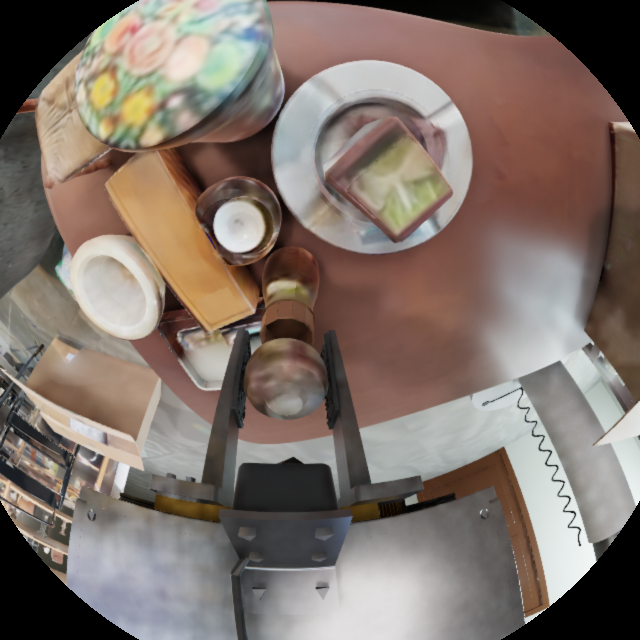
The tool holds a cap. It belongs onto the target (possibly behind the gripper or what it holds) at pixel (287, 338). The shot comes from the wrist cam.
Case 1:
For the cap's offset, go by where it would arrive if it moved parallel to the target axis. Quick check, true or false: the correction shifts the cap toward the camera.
False
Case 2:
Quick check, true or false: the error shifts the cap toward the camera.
True
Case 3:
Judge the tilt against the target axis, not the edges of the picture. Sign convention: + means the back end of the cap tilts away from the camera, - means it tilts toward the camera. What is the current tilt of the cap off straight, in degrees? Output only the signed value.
-11
